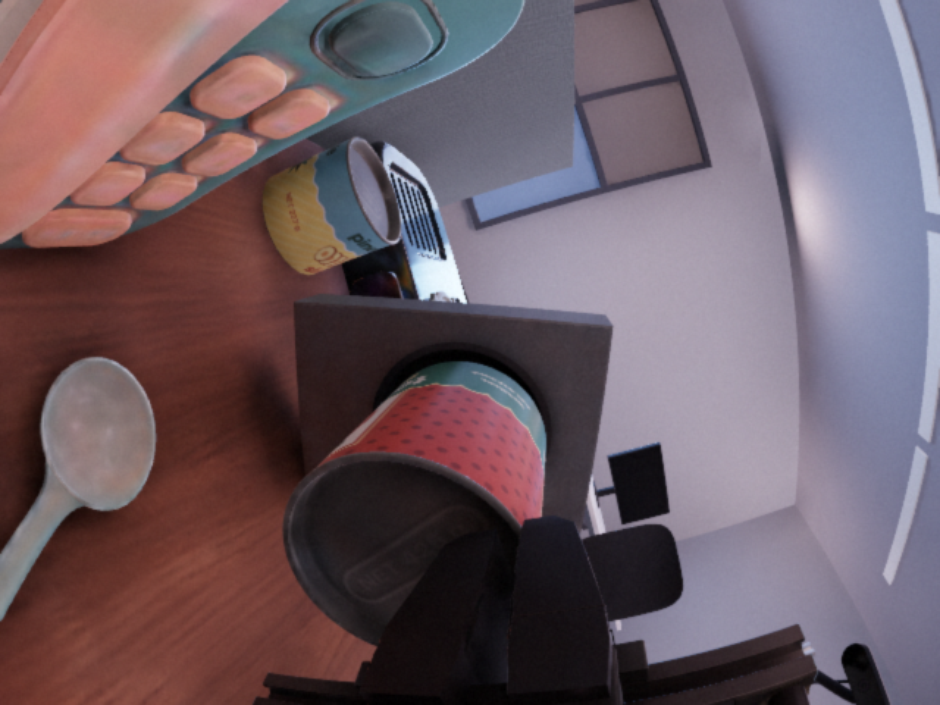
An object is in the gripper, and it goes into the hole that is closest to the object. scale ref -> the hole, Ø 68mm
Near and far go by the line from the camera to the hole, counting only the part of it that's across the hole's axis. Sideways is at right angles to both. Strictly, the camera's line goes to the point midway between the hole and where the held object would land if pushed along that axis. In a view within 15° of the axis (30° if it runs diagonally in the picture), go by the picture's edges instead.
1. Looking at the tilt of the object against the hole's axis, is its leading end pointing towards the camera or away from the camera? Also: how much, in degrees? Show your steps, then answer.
If it were straight, the object would be seen about 27° from end-on
It's seen about 27° from end-on
Its tail end leans 27 - 27 = 0°
Answer: 0 deg
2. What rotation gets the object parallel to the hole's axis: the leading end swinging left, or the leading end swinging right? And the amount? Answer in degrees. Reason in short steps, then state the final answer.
Leading end at [462, 441]
50 mm back along its center line: [431, 508]
If it were straight, that would be at [433, 510]
The difference has a component of 2.5 px left
At about 3.35 px/mm, that's 2.5 / 3.35 = 0.7 mm
Its tail end leans asin(0.7 / 50) = 1° that way, so its leading end points right
Answer: 1 deg left
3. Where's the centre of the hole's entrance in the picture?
[458, 431]
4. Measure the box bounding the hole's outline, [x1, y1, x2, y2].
[378, 350, 543, 503]
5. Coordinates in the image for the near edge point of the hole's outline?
[491, 357]
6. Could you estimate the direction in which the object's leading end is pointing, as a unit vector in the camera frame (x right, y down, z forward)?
[0.17, -0.23, 0.96]
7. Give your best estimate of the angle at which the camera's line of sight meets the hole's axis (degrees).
26
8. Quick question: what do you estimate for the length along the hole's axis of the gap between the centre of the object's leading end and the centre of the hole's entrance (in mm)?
5.1
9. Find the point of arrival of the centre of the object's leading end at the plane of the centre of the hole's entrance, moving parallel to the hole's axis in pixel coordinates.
[464, 435]
